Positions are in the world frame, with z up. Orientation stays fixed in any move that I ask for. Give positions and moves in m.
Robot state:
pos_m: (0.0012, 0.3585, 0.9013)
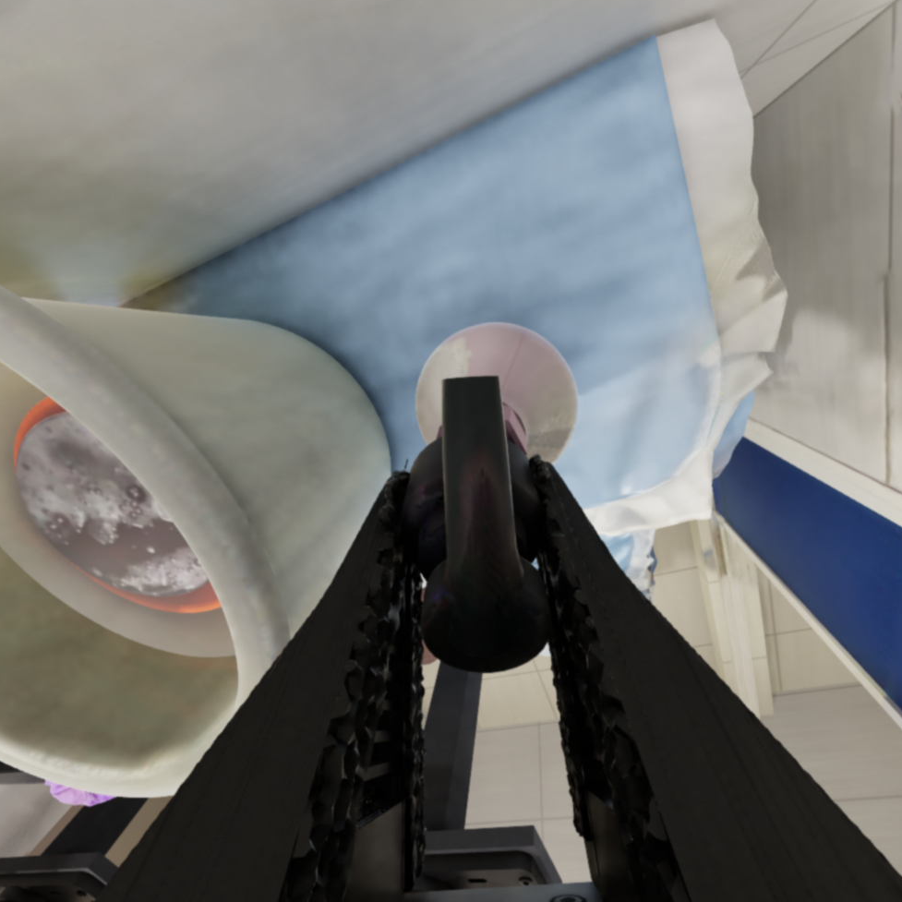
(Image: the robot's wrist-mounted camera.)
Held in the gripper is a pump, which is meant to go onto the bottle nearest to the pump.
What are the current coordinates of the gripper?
(0.0012, 0.3585, 0.9013)
